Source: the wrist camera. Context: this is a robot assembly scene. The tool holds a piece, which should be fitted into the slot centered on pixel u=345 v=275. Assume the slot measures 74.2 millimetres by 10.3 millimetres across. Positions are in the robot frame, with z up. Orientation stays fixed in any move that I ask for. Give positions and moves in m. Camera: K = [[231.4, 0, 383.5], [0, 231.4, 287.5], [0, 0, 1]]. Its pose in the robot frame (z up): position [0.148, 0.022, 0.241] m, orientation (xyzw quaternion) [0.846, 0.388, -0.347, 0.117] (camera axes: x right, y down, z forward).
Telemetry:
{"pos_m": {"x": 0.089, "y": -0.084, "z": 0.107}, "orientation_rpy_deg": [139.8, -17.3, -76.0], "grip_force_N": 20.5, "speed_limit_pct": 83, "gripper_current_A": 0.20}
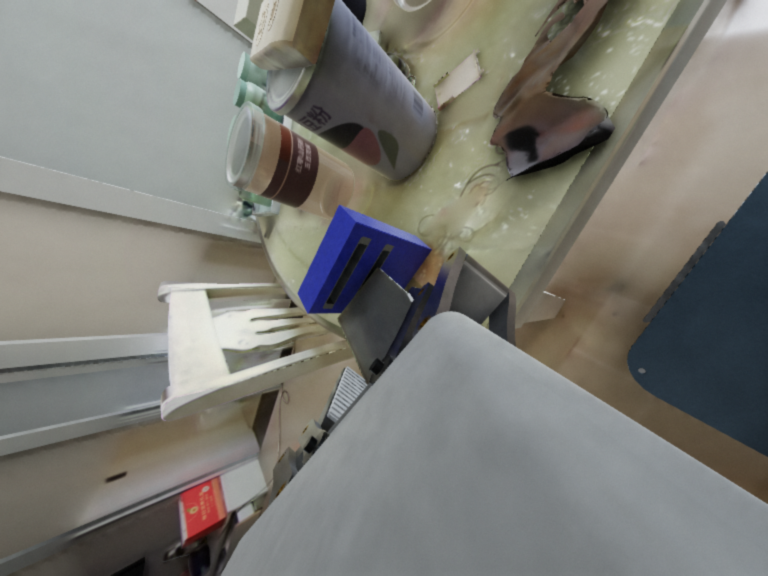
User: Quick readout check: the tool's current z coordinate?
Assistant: 0.107
